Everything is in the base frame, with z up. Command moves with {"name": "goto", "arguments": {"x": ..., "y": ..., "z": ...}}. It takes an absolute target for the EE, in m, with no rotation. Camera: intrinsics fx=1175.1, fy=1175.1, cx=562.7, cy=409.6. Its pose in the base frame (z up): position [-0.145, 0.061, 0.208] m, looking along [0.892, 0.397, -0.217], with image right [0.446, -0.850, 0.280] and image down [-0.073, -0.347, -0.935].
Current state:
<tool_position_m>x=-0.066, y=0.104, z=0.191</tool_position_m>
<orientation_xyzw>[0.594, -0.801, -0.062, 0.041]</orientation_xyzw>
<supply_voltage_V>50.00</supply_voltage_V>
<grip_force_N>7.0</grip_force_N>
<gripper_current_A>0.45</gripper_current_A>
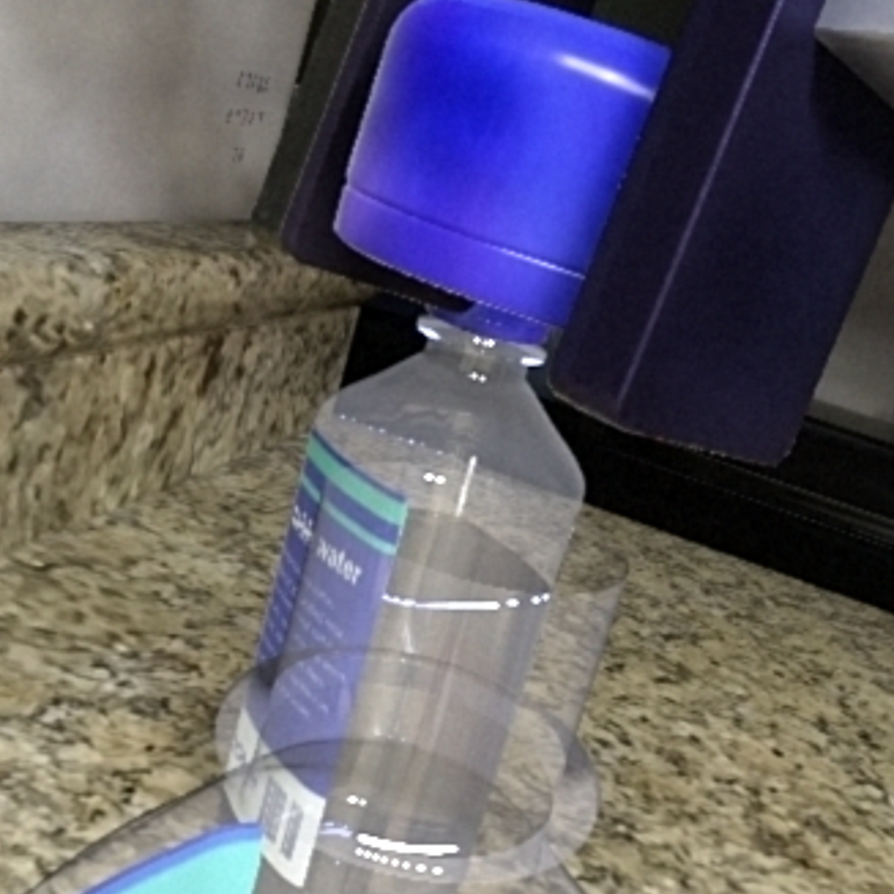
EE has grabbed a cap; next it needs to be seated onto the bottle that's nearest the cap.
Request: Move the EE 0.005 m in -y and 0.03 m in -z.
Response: {"name": "goto", "arguments": {"x": -0.066, "y": 0.099, "z": 0.161}}
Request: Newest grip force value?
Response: 7.0 N
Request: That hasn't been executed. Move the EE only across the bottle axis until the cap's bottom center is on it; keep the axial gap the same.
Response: {"name": "goto", "arguments": {"x": -0.066, "y": 0.102, "z": 0.191}}
